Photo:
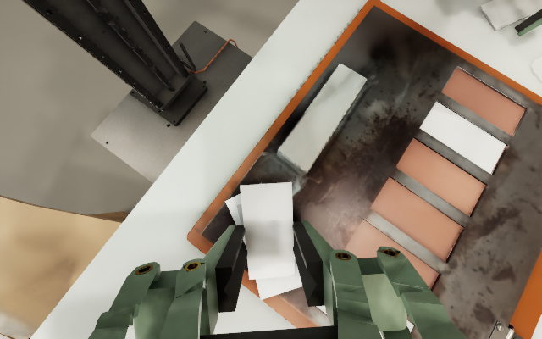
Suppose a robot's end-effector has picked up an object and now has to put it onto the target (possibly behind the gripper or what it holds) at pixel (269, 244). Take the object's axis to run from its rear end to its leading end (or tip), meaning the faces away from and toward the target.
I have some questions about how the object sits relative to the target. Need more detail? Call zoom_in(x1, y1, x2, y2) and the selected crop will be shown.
zoom_in(160, 109, 390, 339)
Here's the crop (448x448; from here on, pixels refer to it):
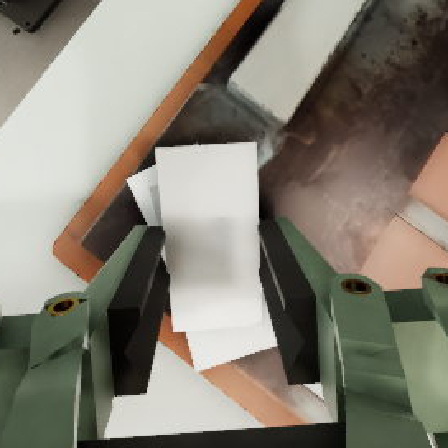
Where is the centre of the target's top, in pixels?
(212, 263)
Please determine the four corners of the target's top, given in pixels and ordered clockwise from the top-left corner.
(147, 186), (227, 163), (280, 345), (194, 373)
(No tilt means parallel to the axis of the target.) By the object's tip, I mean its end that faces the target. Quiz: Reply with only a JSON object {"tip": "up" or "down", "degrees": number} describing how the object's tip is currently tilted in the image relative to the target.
{"tip": "up", "degrees": 21.6}
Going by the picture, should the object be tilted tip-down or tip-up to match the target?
tip-down
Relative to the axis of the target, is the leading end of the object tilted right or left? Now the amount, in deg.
0.8° left
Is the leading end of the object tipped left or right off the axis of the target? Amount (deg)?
0.8° left
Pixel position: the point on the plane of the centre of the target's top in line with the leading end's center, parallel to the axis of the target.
(211, 232)
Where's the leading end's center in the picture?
(212, 240)
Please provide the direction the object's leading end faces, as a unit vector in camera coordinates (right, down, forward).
[-0.03, -0.22, 0.97]
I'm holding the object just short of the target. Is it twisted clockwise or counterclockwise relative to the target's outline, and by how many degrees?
Clockwise, 12.3 degrees.
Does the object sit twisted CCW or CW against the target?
It sits twisted 12.3° CW.
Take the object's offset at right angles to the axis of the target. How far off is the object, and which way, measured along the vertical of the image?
12.4 mm toward the top
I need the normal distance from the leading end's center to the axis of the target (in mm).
12.4
